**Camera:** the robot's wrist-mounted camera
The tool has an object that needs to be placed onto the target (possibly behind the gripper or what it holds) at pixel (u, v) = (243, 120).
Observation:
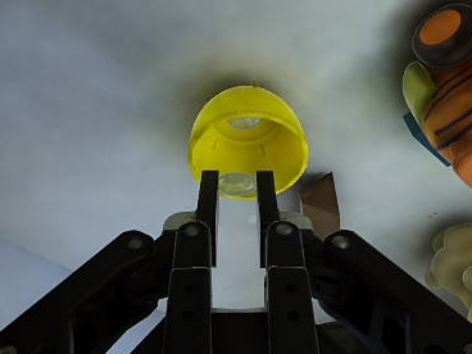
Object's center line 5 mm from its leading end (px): [236, 189]
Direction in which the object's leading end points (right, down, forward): [-0.01, -0.87, 0.49]
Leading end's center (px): [236, 178]
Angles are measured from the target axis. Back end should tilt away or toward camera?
toward
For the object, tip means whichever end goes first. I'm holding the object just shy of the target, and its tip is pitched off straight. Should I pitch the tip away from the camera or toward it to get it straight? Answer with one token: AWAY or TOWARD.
AWAY
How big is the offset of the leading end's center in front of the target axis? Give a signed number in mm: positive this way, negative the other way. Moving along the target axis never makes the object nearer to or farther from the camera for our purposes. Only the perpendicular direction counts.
2
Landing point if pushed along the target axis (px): [234, 117]
